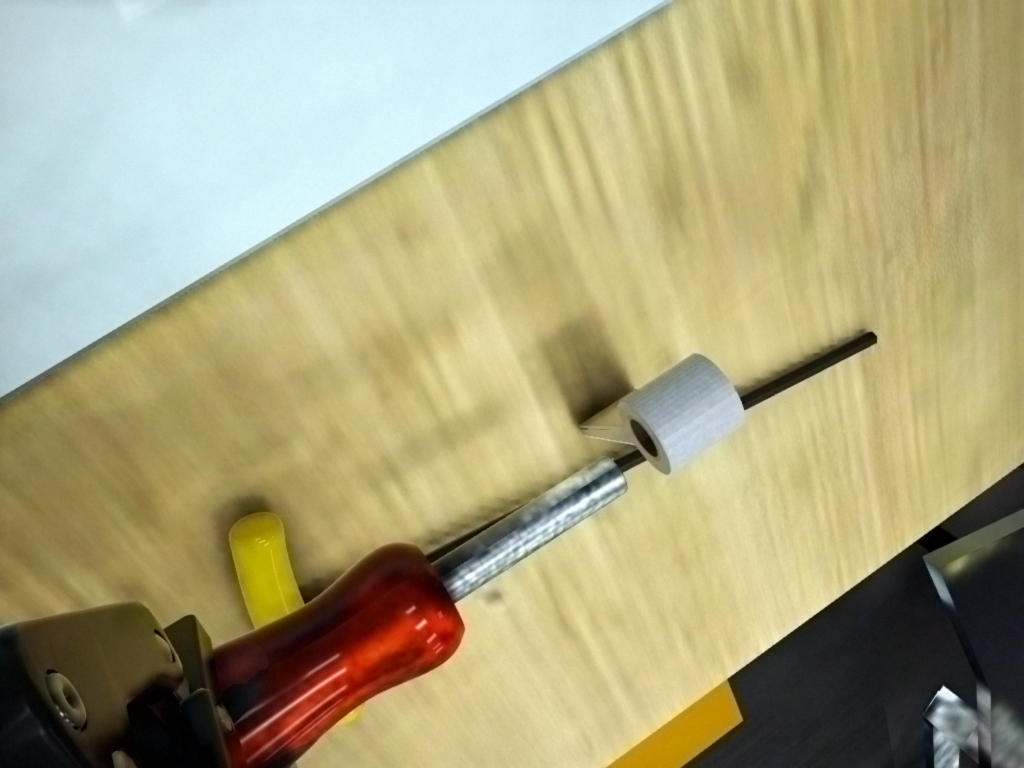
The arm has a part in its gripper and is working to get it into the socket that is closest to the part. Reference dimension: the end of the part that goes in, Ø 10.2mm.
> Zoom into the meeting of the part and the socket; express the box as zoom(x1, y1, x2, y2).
zoom(470, 360, 680, 570)
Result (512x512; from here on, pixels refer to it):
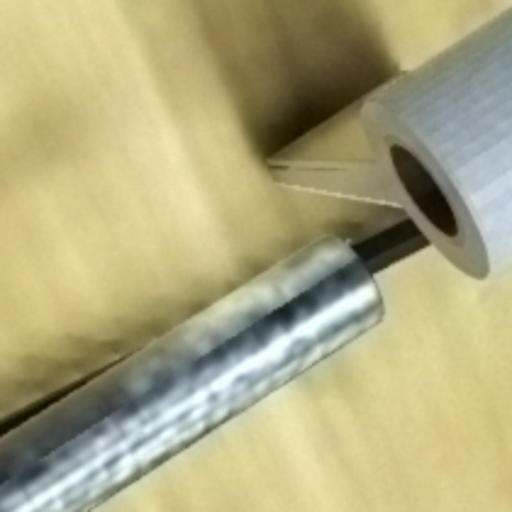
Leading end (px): [353, 277]
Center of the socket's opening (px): [423, 190]
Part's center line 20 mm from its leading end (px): [187, 382]
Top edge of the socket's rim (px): [391, 144]
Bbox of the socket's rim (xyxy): [390, 144, 457, 237]
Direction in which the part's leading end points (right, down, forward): [0.83, -0.47, 0.29]
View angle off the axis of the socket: 75.0°
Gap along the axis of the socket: 10.9 mm
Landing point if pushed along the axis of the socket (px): [442, 217]
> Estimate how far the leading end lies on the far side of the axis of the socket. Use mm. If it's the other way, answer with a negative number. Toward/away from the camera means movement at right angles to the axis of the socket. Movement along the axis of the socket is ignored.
-0.2
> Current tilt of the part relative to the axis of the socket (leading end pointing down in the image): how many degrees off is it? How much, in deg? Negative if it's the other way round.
+1.3
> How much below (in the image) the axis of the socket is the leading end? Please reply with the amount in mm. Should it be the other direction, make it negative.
+3.3
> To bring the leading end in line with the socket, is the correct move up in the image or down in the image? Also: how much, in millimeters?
3.3 mm up
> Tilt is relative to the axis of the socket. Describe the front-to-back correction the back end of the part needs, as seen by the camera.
Leaning away from the camera
